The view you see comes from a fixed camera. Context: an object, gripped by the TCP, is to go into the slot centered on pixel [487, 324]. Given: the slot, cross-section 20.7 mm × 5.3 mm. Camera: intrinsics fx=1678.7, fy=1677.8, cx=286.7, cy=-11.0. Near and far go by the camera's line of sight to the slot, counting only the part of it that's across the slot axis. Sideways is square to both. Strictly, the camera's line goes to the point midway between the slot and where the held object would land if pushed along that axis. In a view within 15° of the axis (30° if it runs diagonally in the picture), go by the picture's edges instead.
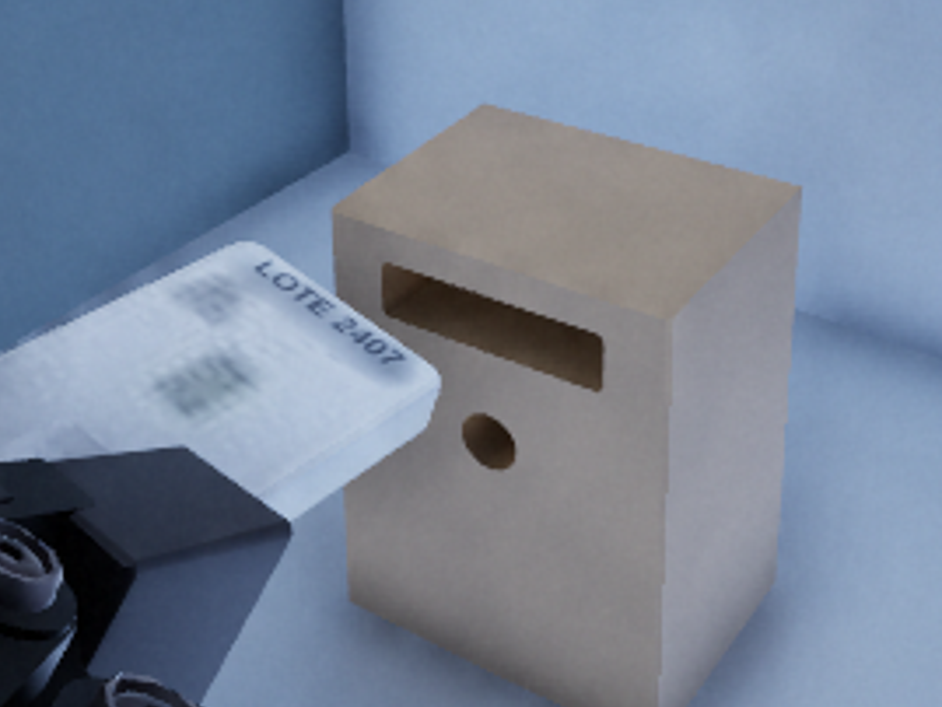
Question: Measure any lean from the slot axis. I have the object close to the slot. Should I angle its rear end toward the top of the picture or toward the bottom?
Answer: Bottom

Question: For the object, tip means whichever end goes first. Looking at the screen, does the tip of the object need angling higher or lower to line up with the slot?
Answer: Higher

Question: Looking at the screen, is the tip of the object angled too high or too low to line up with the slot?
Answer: Too low

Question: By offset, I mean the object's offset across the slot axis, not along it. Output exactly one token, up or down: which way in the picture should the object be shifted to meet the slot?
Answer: down

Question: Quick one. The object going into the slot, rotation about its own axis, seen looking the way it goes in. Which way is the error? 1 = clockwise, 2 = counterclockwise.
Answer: 1

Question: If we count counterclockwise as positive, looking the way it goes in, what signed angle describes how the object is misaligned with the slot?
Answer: -15°
